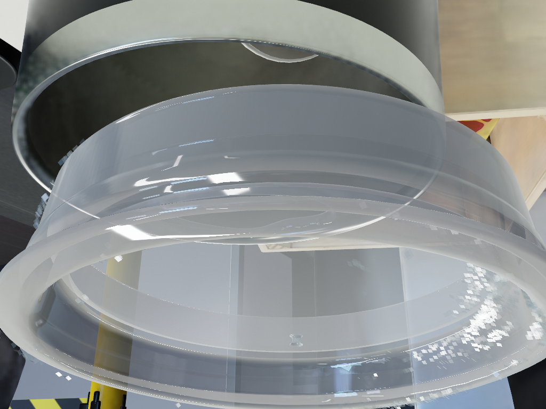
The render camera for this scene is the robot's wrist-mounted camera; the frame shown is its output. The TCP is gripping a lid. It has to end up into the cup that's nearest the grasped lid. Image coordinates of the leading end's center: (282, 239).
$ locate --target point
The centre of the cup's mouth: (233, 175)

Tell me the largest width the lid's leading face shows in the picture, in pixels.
469 px
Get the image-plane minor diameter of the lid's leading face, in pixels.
233 px
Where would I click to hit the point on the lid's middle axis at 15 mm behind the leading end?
(281, 330)
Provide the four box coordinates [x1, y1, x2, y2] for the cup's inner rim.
[22, 44, 436, 241]
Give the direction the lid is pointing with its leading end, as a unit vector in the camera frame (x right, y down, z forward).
[0.01, -0.85, 0.53]
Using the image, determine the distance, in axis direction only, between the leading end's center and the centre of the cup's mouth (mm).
16.8 mm
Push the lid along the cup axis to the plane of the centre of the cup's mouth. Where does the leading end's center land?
(281, 148)
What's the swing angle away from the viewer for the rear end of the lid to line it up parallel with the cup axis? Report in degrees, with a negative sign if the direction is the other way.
8
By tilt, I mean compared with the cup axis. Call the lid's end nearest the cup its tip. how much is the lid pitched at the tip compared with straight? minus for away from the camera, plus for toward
-8°
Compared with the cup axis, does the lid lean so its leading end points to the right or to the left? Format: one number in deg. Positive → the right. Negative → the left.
1
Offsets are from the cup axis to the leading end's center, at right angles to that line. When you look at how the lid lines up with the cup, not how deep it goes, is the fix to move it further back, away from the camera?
Yes
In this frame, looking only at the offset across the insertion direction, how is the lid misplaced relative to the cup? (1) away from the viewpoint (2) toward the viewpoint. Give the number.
2
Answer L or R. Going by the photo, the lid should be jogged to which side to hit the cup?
L
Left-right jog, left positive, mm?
8.7 mm
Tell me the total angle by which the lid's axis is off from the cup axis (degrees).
8 degrees
